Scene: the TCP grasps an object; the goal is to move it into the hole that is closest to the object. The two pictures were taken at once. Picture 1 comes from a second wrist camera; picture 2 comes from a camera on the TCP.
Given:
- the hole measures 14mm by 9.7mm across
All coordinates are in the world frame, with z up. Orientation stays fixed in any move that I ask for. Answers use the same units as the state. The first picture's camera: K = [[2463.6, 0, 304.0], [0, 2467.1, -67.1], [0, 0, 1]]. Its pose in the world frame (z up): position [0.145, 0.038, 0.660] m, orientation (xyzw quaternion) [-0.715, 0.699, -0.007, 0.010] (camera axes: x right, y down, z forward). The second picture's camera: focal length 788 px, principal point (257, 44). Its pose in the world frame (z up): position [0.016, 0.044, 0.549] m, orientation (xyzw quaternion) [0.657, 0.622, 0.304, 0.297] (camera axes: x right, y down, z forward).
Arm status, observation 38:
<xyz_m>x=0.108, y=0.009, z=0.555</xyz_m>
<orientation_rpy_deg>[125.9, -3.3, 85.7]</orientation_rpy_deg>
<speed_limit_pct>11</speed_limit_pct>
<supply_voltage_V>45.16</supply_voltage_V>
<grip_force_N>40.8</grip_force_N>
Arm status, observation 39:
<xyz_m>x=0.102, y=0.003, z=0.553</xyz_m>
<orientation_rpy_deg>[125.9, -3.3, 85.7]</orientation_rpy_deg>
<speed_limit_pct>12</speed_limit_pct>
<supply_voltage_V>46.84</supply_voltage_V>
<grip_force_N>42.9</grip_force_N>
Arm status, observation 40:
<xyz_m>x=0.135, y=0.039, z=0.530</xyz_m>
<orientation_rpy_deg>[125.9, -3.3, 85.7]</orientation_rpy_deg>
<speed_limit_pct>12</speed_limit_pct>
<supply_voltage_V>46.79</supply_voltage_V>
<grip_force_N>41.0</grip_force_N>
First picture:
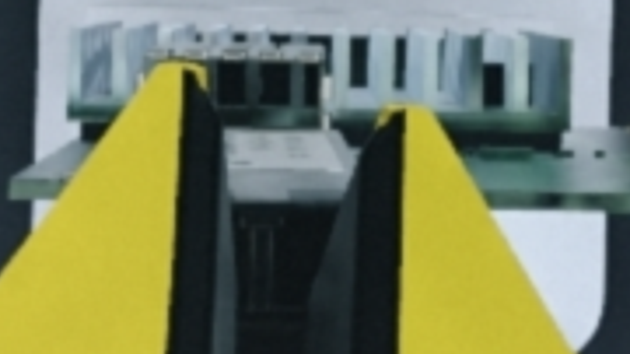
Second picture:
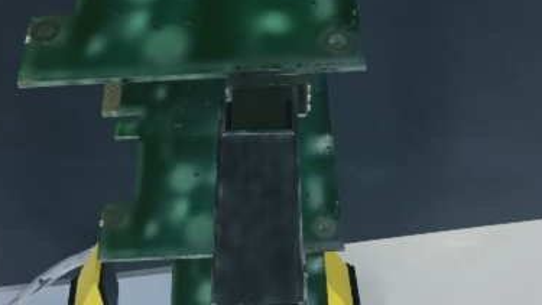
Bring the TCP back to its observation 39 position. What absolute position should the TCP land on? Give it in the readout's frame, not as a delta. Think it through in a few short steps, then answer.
Now at x=0.135, y=0.039, z=0.530
Move by x=-0.033, y=-0.036, z=0.023
x: 0.135 - 0.033 = 0.102
y: 0.039 - 0.036 = 0.003
z: 0.530 + 0.023 = 0.553
So: x=0.102, y=0.003, z=0.553

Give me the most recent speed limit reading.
12%

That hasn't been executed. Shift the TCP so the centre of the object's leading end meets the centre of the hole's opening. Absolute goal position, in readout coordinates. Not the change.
x=0.140, y=0.041, z=0.528

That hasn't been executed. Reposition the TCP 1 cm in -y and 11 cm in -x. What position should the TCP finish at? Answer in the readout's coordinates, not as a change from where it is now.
x=0.025, y=0.029, z=0.530
